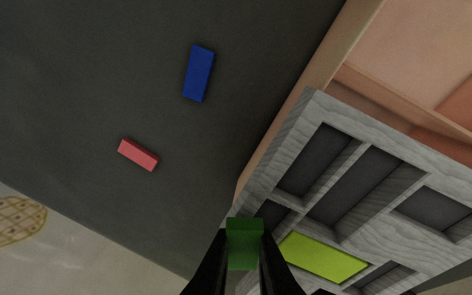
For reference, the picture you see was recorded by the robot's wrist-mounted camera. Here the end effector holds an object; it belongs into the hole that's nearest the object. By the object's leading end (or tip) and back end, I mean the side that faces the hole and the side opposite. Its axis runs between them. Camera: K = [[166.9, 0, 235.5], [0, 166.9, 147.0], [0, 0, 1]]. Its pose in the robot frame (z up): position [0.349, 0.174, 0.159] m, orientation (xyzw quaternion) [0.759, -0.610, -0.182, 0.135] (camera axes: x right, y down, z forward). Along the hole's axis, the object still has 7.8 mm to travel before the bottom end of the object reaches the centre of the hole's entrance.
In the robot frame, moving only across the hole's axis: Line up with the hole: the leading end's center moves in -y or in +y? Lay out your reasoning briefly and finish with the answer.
Move right ≈ 12.9 mm, along [0.22, -0.97, 0.00]
Move away from the camera ≈ 0.3 mm, along [-0.97, -0.22, 0.00]
y: 12.9 × -0.97 + 0.3 × -0.22 = -12.6 mm
Answer: -y
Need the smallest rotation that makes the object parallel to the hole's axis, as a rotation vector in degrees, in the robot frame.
[-7, 5, 0]
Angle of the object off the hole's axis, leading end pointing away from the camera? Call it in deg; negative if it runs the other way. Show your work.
Leading end at (242, 239)
10 mm back along its center line: (243, 257)
If it were straight, that would be at (241, 256)
The difference has a component of 1.3 px away from the camera
At about 1.15 px/mm, that's 1.3 / 1.15 = 1.1 mm
Its back end leans asin(1.1 / 10) = 6° that way, so its leading end points towards the camera
Answer: -6
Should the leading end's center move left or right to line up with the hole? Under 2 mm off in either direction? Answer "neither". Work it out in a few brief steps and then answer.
Leading end at (242, 239), hole at (264, 229)
Gap along the axis ≈ 7.8 mm
Pushed straight in, it lands at (243, 228)
Its miss has a component of 20.6 px left
Scale that way ≈ 1.59 px/mm
Offset = 20.6 / 1.59 = 13.0 mm
Answer: Right
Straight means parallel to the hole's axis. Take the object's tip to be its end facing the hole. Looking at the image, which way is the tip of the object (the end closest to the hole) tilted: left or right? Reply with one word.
left
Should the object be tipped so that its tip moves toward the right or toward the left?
Its tip should move toward the right.
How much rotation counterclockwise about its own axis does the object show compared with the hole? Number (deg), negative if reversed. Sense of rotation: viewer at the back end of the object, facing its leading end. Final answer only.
23
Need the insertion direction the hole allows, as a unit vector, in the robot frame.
[0.00, 0.00, -1.00]
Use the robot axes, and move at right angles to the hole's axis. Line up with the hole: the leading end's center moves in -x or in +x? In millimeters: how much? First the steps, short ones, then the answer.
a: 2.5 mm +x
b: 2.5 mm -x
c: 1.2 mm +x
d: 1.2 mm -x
Move right ≈ 12.9 mm, along [0.22, -0.97, 0.00]
Move away from the camera ≈ 0.3 mm, along [-0.97, -0.22, 0.00]
x: 12.9 × 0.22 + 0.3 × -0.97 = 2.5 mm
Answer: a
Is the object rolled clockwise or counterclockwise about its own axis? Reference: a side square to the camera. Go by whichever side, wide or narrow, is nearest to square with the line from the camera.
Clockwise
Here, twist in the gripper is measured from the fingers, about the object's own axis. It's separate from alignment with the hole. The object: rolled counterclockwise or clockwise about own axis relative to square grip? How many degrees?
2° clockwise
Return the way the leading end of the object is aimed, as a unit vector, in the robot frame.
[0.09, 0.12, -0.99]
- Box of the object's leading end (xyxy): [226, 216, 262, 257]
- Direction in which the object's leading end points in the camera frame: [0.01, -0.53, 0.85]
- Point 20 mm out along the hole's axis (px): (265, 263)
